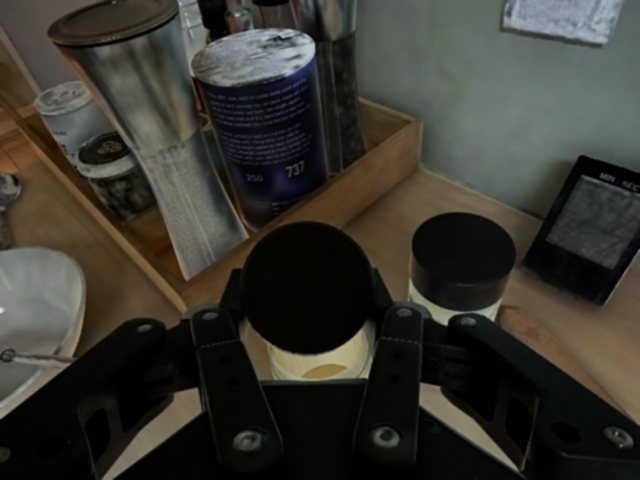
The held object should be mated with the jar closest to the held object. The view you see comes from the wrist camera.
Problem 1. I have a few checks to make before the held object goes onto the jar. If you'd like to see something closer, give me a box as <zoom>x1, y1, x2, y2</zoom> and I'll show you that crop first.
<zoom>160, 200, 420, 460</zoom>
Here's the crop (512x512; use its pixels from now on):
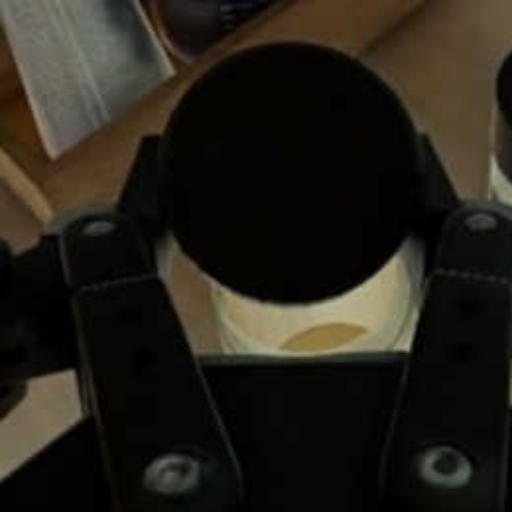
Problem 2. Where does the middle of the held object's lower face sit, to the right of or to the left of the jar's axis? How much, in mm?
0 mm
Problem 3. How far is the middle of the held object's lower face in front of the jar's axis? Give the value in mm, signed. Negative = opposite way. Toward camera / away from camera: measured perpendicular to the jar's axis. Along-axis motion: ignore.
0
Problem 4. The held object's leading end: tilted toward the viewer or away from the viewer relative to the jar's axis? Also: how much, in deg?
28 degrees away
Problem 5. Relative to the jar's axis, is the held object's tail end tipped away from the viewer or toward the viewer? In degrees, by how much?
28 degrees toward
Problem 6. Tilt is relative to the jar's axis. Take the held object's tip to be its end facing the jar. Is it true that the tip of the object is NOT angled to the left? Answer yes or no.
no
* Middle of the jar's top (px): (308, 265)
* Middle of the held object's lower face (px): (289, 177)
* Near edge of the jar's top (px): (327, 359)
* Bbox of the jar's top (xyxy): [210, 186, 406, 360]
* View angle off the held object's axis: 11 degrees
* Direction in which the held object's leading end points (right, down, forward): [-0.08, 0.30, 0.95]
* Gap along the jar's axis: 33 mm
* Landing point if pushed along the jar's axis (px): (307, 265)
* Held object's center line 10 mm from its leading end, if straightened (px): (282, 145)
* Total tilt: 28 degrees
